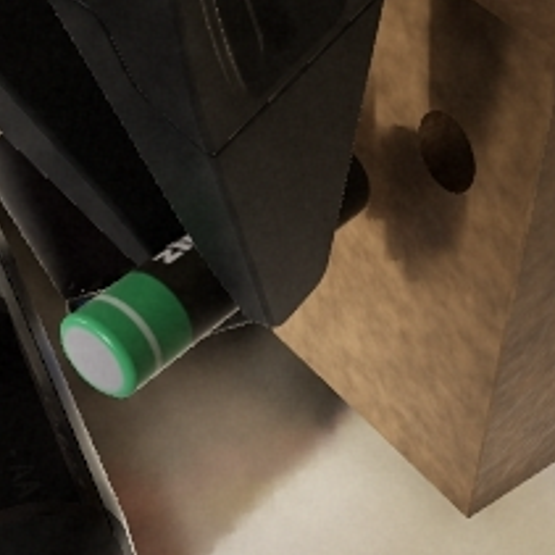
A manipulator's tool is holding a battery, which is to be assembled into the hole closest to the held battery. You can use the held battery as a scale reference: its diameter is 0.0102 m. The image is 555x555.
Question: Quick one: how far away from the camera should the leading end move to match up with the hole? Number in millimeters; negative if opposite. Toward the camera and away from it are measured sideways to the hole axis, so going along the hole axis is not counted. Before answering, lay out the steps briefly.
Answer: Leading end at (345, 171), hole at (446, 152)
Gap along the axis ≈ 13.0 mm
Pushed straight in, it lands at (422, 138)
Its miss has a component of 16.7 px further from the camera
Scale that way ≈ 4.37 px/mm
Offset = 16.7 / 4.37 = 3.8 mm
=> -3.8

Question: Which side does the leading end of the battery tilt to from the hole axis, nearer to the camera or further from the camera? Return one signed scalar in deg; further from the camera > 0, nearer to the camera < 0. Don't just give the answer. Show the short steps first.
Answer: If it were straight, the battery would be seen about 59° from end-on
It's seen about 48° from end-on
Its back end leans 59 - 48 = 11° nearer to the camera, so its leading end points further from the camera
=> +11

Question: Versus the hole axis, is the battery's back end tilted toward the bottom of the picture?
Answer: yes

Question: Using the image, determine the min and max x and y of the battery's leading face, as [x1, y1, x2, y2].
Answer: [313, 134, 377, 207]

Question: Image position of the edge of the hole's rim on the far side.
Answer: (424, 162)

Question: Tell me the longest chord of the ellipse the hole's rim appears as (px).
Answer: 87

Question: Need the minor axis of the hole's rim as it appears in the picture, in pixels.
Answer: 49

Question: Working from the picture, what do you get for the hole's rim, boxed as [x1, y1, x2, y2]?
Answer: [418, 110, 475, 193]

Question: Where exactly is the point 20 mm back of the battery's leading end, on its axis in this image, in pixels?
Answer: (243, 248)

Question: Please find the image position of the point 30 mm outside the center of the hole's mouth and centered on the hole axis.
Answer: (257, 237)

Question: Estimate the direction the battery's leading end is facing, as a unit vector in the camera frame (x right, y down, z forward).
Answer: [0.53, -0.60, 0.60]

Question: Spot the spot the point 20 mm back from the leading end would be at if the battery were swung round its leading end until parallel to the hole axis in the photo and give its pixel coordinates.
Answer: (212, 229)
